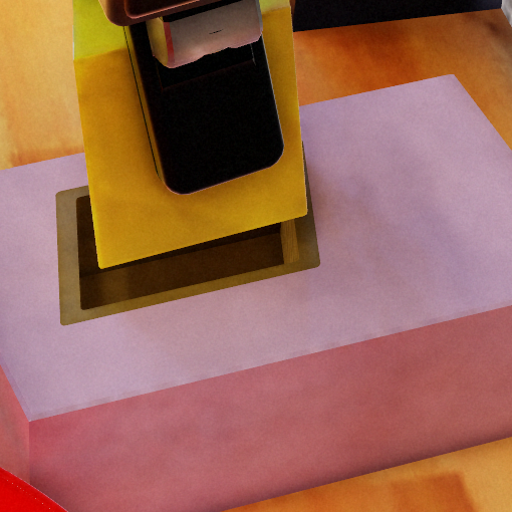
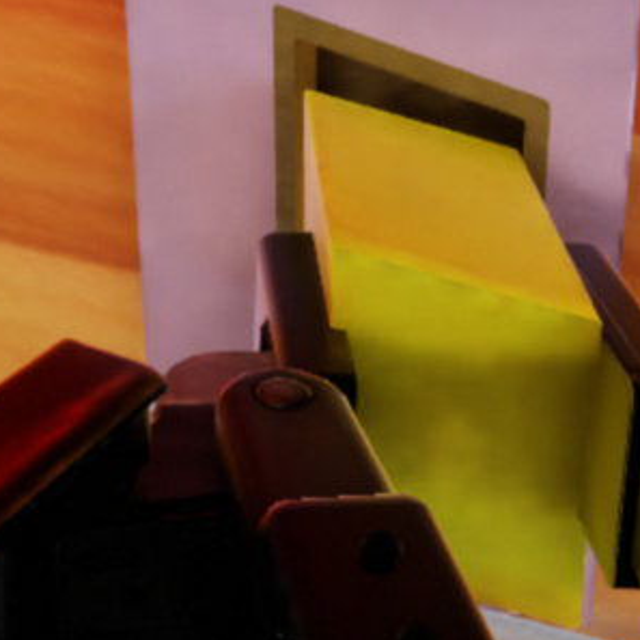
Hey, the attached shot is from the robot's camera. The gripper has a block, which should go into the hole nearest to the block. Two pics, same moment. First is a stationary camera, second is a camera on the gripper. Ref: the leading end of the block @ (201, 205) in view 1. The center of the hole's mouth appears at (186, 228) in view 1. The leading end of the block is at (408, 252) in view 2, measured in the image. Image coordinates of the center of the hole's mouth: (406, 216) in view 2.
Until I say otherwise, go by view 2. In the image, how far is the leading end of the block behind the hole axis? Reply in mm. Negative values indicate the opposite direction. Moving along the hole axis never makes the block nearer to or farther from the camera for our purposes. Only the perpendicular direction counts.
2.8

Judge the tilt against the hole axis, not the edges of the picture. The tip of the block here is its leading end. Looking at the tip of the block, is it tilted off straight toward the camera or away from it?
Away

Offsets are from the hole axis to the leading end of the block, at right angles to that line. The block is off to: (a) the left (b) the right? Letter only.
b

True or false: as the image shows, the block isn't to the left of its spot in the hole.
True

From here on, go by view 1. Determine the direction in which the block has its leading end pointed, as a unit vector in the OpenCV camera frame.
[0.09, 0.86, 0.50]

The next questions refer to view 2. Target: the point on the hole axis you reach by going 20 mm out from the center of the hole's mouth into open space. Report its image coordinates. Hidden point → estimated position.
(391, 302)

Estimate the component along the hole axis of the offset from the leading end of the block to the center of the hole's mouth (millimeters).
4.0 mm

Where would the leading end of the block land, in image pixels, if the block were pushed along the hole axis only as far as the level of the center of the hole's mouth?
(411, 236)

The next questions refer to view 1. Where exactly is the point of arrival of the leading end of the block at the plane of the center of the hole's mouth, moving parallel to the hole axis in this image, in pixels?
(200, 222)

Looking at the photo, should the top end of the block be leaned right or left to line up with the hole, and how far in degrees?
Right, 7°

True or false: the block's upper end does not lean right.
true

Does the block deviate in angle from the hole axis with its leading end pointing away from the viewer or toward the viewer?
Toward

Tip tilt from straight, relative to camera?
11° toward the camera.
